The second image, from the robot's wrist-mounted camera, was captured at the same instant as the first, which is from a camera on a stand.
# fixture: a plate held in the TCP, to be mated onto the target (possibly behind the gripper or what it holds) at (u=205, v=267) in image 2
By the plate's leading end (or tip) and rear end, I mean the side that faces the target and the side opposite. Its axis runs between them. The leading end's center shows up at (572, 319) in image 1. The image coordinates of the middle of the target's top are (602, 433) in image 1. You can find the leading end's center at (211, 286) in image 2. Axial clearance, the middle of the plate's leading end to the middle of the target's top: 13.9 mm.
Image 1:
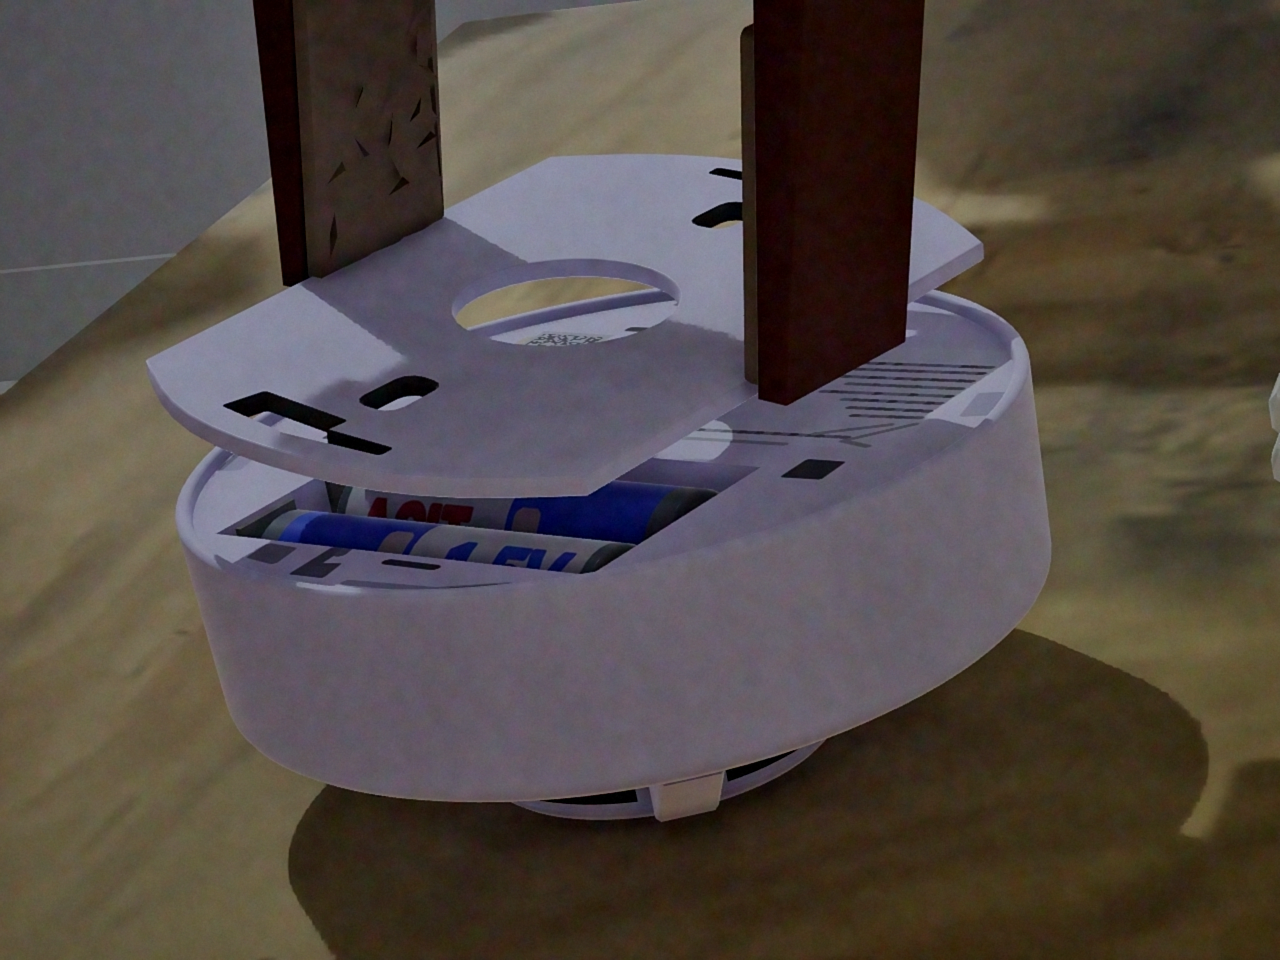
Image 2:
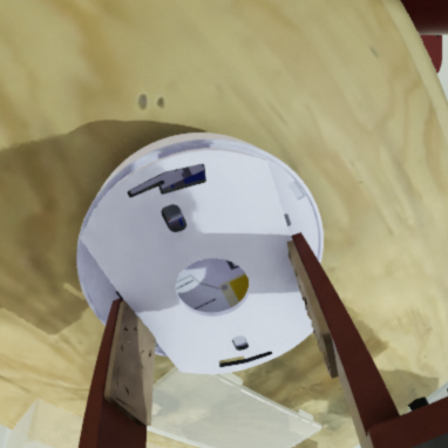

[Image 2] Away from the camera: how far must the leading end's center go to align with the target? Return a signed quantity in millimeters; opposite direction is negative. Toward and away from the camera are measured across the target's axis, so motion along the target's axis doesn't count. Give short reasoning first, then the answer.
Image 2: leading end at (211, 286), target at (205, 267)
Image 1: leading end at (572, 319), target at (602, 433)
Let g be the gap along the axis, d the offset away from image 2's camera, and s the offset to the right in image 2
s ≈ 0.3 mm
In image 2 it looks 6.8 mm out along the axis: 0.54 g + 0.84 d = 6.8
In image 1 it looks 13.1 mm out along the axis: 0.95 g + 0.2 d + 0.24 s = 13.1
Solving: g = 13.9 mm, d = -0.8 mm
Answer: 0.8
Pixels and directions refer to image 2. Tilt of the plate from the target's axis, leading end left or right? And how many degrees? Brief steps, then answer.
Leading end at (211, 286)
10 mm back along its center line: (212, 305)
If it were straight, that would be at (217, 303)
The difference has a component of 4.8 px left
At about 3.11 px/mm, that's 4.8 / 3.11 = 1.5 mm
Its rear end leans asin(1.5 / 10) = 9° that way, so its leading end points right
Answer: right, 9°
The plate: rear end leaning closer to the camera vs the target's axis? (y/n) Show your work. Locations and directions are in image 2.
Leading end at (211, 286)
10 mm back along its center line: (212, 305)
If it were straight, that would be at (217, 303)
The difference has a component of 0.8 px farther from the camera
At about 2.41 px/mm, that's 0.8 / 2.41 = 0.3 mm
Its rear end leans asin(0.3 / 10) = 2° that way, so its leading end points closer to the camera
Answer: no
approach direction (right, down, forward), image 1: [0.18, 0.93, 0.33]
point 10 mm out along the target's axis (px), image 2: (209, 282)
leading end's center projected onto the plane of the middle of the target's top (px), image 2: (205, 265)
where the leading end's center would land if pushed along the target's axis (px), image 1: (595, 436)
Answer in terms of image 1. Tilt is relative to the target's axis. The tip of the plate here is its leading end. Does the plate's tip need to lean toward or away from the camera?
It needs to lean toward the camera.
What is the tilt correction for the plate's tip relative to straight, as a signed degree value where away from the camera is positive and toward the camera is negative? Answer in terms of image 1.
-6°
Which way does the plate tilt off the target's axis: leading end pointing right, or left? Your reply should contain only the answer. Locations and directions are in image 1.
left
